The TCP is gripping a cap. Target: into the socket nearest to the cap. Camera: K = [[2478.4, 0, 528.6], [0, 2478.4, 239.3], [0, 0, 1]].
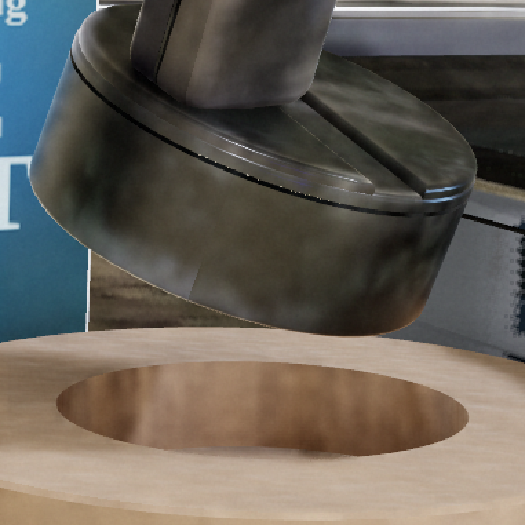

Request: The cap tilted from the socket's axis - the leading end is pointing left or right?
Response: Left
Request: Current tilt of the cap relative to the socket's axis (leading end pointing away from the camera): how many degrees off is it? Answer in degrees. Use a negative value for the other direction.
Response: 11
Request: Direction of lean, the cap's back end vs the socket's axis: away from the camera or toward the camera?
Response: Toward
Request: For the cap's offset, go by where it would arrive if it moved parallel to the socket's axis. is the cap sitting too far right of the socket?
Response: no
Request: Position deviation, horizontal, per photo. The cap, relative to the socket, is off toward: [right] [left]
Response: Left
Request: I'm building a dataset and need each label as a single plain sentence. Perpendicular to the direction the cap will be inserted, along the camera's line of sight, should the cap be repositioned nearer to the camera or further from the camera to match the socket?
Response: It should be repositioned further from the camera.
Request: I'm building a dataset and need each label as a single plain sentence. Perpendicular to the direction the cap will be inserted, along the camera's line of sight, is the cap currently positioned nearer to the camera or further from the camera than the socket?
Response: It is positioned nearer to the camera.
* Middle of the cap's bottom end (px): [228, 236]
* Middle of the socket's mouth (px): [264, 406]
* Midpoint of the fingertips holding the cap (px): [216, 83]
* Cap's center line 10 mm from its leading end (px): [254, 170]
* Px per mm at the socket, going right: 7.3
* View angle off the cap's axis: 70°
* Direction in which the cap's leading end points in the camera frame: [-0.37, 0.88, 0.30]
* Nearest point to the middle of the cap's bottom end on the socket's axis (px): [272, 232]
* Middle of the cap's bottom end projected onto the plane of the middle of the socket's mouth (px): [221, 413]
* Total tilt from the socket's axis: 20°
